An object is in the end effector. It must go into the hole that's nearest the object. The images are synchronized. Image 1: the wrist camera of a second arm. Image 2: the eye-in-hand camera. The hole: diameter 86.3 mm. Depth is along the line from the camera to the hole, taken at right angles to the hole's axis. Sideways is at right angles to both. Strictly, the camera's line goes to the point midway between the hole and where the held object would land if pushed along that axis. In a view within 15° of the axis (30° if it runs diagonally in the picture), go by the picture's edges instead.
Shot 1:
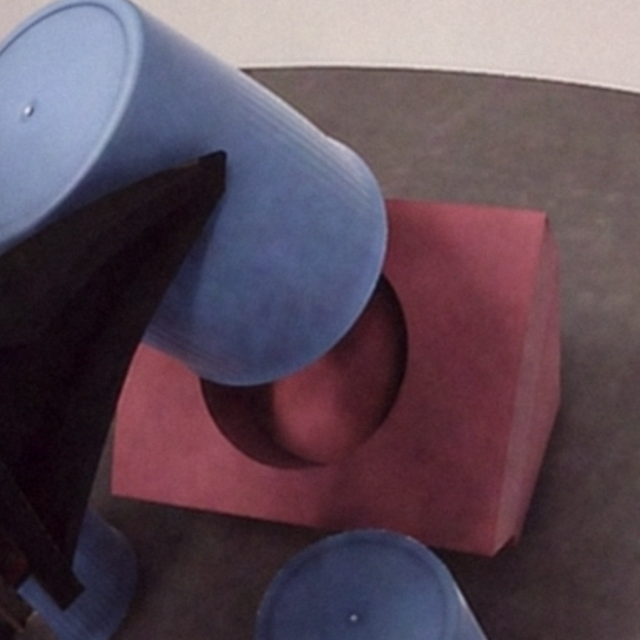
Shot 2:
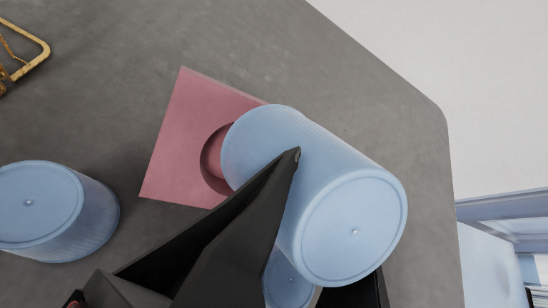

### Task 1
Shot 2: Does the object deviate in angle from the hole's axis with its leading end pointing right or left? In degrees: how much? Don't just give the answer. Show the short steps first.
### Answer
Leading end at (272, 155)
50 mm back along its center line: (297, 178)
If it were straight, that would be at (296, 186)
The difference has a component of 0.8 px right
At about 1.46 px/mm, that's 0.8 / 1.46 = 0.5 mm
Its rear end leans asin(0.5 / 50) = 1° that way, so its leading end points left
Answer: Left, 1 degree
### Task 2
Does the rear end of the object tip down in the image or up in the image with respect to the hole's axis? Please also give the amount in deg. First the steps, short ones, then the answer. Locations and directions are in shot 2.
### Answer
Leading end at (272, 155)
50 mm back along its center line: (297, 178)
If it were straight, that would be at (296, 186)
The difference has a component of 6.9 px up in the image
At about 1.35 px/mm, that's 6.9 / 1.35 = 5.1 mm
Its rear end leans asin(5.1 / 50) = 6° that way, so its leading end points down in the image
Answer: Up, 6 degrees
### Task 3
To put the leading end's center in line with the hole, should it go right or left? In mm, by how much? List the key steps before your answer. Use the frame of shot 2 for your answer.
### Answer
Leading end at (272, 155), hole at (243, 161)
Gap along the axis ≈ 45.9 mm
Pushed straight in, it lands at (257, 137)
Its miss has a component of 15.1 px right
Scale that way ≈ 0.98 px/mm
Offset = 15.1 / 0.98 = 15.4 mm
Answer: Left, 15.4 mm
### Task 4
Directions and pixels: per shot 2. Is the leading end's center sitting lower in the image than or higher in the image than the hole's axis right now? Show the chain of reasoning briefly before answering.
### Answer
Leading end at (272, 155), hole at (243, 161)
Gap along the axis ≈ 45.9 mm
Pushed straight in, it lands at (257, 137)
Its miss has a component of 22.0 px up in the image
Scale that way ≈ 0.91 px/mm
Offset = 22.0 / 0.91 = 24.2 mm
Answer: Higher
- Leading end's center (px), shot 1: (261, 254)
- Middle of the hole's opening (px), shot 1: (296, 353)
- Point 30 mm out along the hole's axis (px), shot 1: (260, 346)
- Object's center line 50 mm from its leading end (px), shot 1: (174, 200)
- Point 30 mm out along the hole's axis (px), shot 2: (250, 175)
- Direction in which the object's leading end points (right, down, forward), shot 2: [-0.33, -0.29, 0.90]
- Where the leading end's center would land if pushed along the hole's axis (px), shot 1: (316, 278)
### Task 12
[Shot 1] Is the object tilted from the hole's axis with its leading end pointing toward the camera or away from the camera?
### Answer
Toward
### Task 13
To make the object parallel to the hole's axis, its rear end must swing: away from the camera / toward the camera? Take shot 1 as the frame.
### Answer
Toward
